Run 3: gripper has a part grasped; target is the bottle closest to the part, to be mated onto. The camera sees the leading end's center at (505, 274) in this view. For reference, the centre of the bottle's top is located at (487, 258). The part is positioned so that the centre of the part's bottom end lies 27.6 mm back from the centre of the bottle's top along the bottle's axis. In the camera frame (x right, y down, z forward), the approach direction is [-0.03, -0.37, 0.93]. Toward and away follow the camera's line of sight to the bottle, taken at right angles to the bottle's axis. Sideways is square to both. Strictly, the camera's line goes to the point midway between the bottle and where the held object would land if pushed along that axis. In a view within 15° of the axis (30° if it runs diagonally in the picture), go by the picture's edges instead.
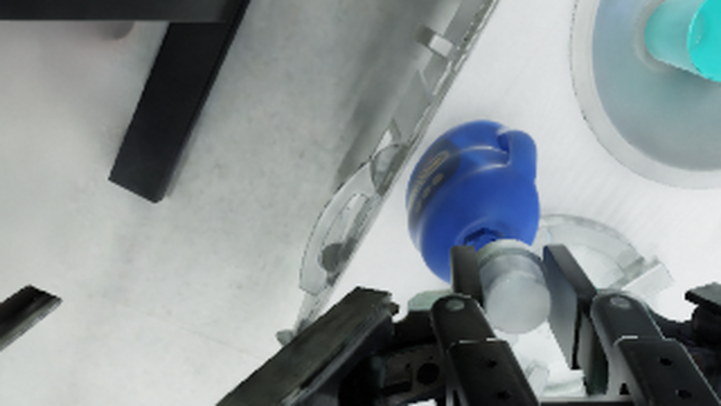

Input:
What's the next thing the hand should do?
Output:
Swing the part's rear end 4° away from the camera, pivoting on its leading end. Move the part 0.36 cm left and 0.55 cm away from the camera. Then guide it straight on.
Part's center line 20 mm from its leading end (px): (516, 300)
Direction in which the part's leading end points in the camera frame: [0.00, -0.31, 0.95]
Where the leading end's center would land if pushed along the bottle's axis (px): (491, 242)
